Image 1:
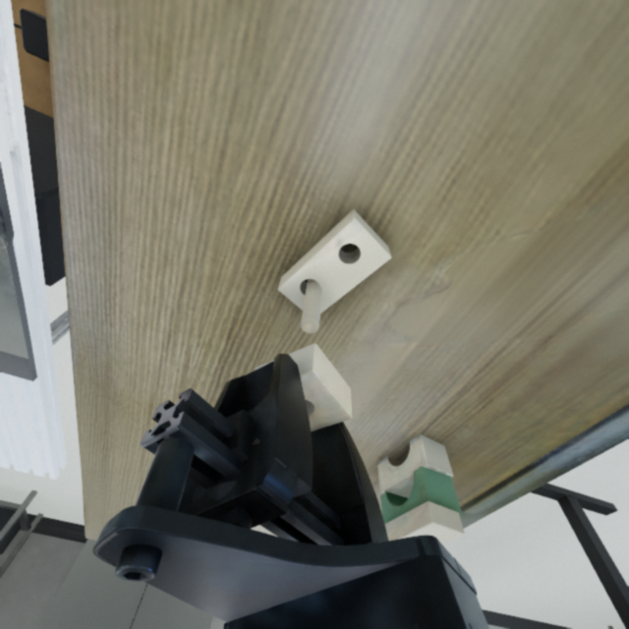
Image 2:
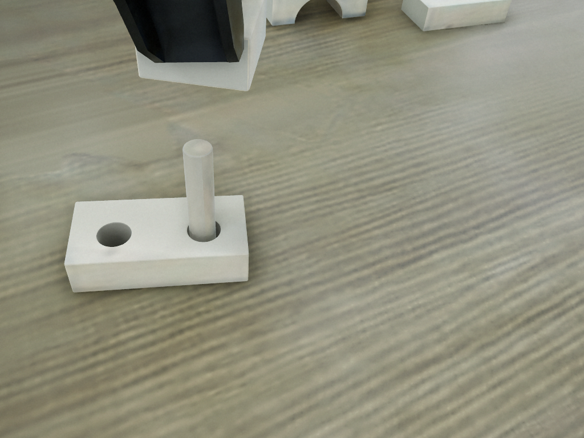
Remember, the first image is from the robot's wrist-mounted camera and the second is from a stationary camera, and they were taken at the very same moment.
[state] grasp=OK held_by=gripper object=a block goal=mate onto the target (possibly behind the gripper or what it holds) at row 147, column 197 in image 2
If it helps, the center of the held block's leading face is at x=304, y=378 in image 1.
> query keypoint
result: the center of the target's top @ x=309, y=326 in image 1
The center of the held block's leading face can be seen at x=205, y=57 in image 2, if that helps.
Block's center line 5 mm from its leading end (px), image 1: x=303, y=387
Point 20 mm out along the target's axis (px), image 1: x=306, y=355
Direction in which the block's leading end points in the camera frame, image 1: [0.06, -0.58, 0.81]
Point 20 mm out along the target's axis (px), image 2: x=194, y=90
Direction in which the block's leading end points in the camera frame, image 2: [-0.07, 0.71, 0.70]
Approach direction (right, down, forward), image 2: [-0.07, 0.71, 0.70]
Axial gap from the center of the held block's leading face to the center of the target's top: 29 mm
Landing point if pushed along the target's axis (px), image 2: x=209, y=140
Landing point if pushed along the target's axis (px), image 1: x=309, y=334

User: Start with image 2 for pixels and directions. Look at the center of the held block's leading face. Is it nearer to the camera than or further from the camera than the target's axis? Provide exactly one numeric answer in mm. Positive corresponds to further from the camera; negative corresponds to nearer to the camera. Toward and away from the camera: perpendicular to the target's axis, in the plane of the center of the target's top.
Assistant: 3

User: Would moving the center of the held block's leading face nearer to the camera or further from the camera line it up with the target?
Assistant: Nearer

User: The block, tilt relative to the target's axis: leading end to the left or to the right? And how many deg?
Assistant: Left, 0.1°

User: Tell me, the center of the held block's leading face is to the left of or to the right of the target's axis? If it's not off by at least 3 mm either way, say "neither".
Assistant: Right

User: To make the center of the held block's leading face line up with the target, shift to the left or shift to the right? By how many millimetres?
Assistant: Left, 4 mm
